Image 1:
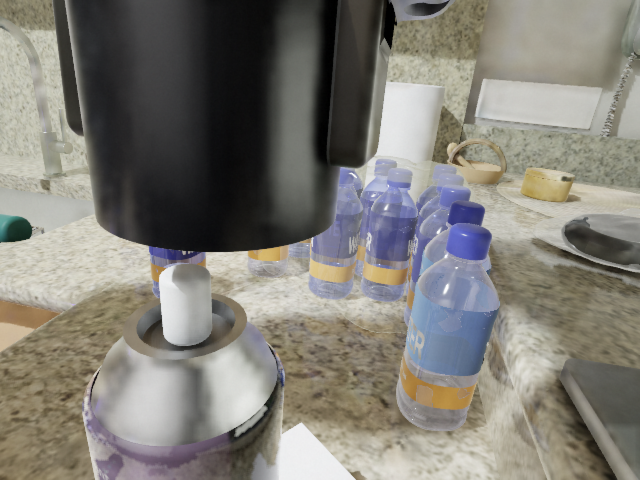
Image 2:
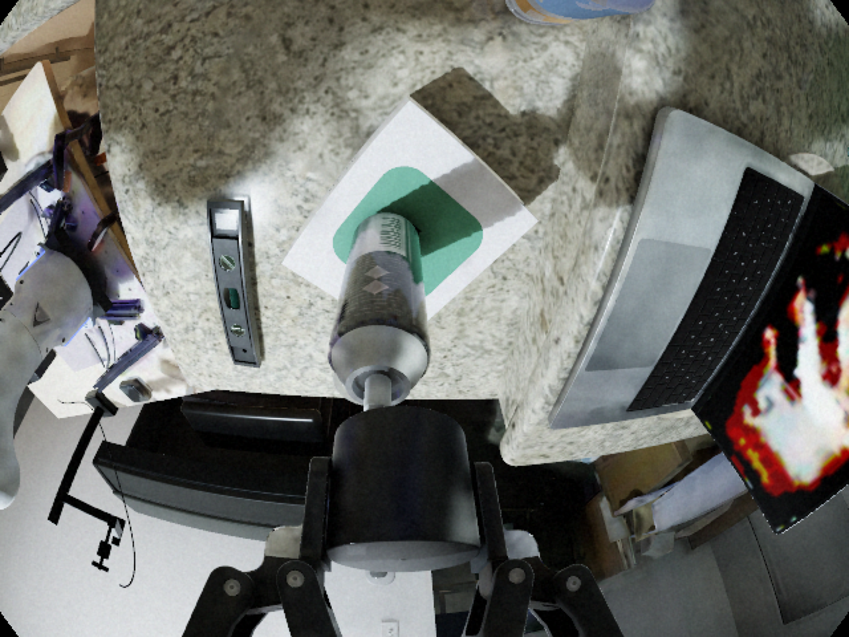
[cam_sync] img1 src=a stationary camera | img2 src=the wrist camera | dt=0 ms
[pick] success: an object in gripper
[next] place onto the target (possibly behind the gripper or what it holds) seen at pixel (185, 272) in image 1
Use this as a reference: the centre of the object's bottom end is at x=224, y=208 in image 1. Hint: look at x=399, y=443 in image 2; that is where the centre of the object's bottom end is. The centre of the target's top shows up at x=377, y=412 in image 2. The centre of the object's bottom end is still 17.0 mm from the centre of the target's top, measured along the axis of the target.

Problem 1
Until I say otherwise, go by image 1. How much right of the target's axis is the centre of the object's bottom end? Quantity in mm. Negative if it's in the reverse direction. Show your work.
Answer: Leading end at x=224, y=208, target at x=185, y=272
Gap along the axis ≈ 17.0 mm
Pushed straight on, it lands at x=225, y=274
Its miss has a component of 39.7 px right
Scale that way ≈ 4.27 px/mm
Offset = 39.7 / 4.27 = 9.3 mm
=> +9.3
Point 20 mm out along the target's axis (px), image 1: x=180, y=192
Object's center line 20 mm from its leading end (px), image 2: x=401, y=489
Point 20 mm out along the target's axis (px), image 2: x=376, y=453
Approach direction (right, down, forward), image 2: [-0.06, -0.63, 0.77]
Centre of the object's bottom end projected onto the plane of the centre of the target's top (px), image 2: x=399, y=409
